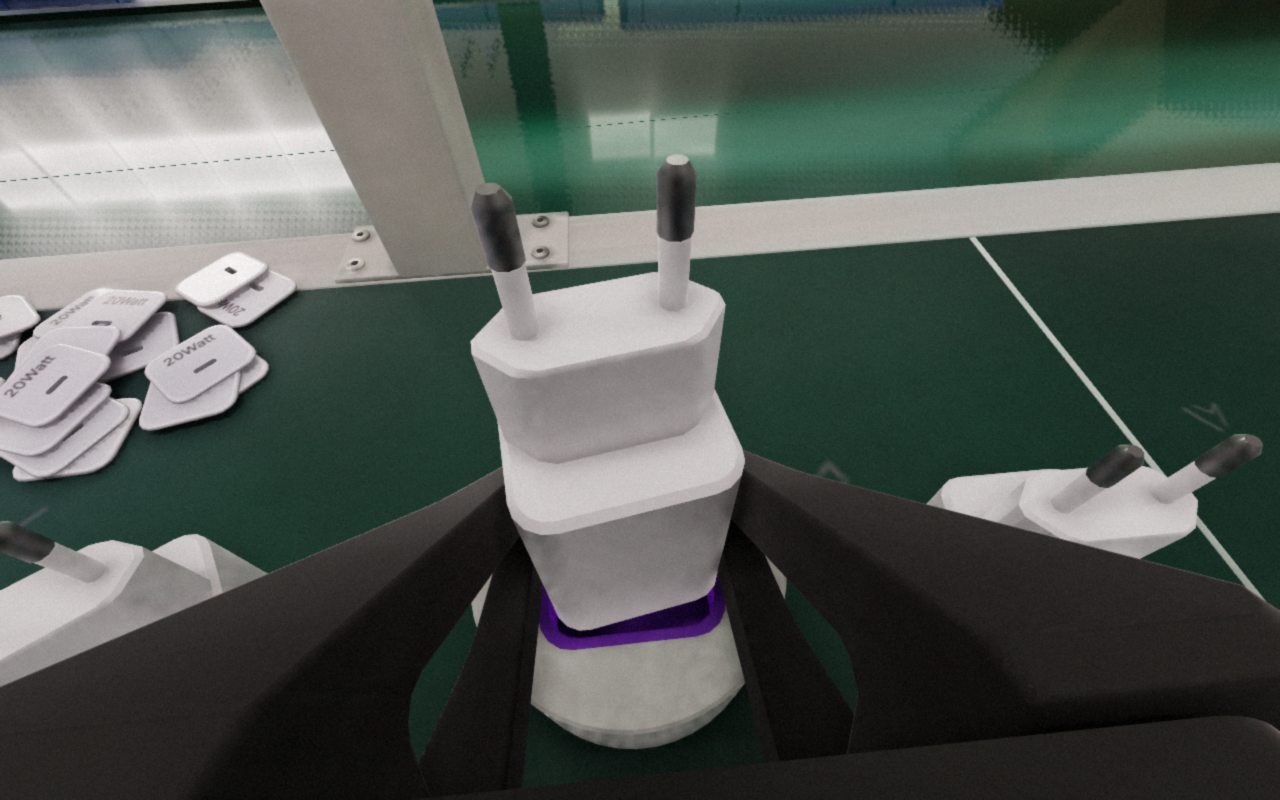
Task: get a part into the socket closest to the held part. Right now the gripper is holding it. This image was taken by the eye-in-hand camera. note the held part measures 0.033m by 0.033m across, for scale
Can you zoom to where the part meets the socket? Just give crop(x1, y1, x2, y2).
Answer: crop(280, 20, 1010, 750)
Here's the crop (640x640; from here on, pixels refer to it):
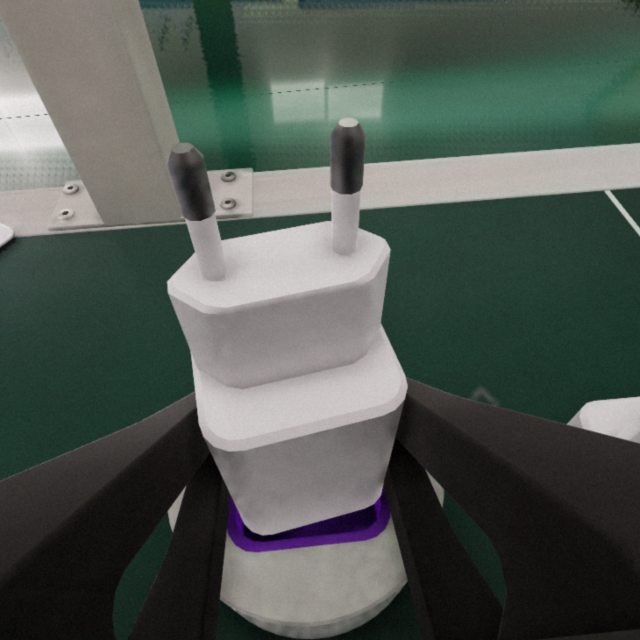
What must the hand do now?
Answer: Roll the part 9° clockwise, as seen from its tail end. Then guide it straight in.
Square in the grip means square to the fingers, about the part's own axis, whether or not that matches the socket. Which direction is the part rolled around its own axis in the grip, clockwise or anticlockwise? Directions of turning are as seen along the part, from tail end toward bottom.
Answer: Anticlockwise
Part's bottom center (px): (302,454)
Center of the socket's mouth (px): (304,463)
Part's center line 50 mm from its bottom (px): (287,319)
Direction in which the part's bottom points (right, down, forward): [0.02, 0.63, 0.78]
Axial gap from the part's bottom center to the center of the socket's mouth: 6.8 mm
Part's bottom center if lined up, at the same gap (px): (303,453)
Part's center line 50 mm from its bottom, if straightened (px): (286,326)
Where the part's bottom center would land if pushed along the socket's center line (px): (303,464)
